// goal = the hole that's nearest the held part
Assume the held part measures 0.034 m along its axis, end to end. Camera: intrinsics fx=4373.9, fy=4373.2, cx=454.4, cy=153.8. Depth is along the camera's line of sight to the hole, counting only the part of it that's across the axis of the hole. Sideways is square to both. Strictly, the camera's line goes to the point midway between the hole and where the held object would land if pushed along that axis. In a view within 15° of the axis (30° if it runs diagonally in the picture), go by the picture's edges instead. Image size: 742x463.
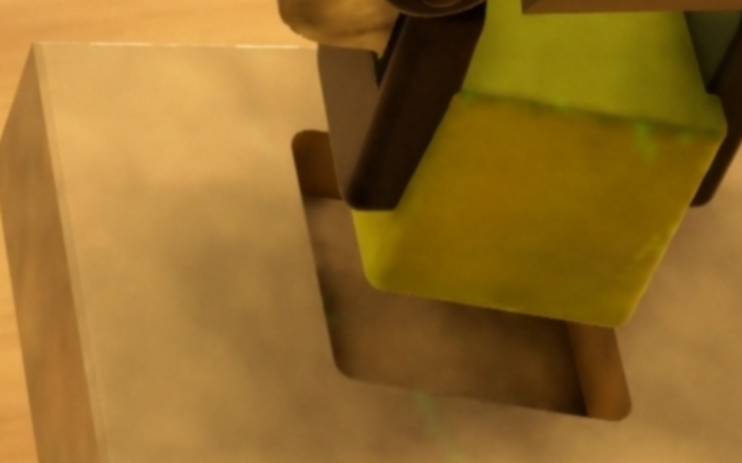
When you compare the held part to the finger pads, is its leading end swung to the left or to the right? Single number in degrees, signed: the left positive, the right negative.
+2
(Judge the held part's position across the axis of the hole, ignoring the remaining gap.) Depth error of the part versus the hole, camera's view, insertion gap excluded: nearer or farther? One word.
farther
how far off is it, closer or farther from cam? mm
farther, 3 mm
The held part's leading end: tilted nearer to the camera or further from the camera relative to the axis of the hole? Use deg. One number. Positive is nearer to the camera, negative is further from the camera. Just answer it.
0
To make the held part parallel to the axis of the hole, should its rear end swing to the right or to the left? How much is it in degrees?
1° right
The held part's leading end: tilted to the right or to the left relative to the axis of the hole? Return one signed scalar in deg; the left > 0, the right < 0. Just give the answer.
-1
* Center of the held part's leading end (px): (474, 200)
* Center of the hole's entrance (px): (460, 273)
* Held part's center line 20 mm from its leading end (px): (525, 86)
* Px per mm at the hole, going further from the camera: 7.4
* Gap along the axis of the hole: 0.9 cm
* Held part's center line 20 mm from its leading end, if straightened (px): (528, 88)
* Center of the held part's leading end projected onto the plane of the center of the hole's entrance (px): (451, 247)
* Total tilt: 1°
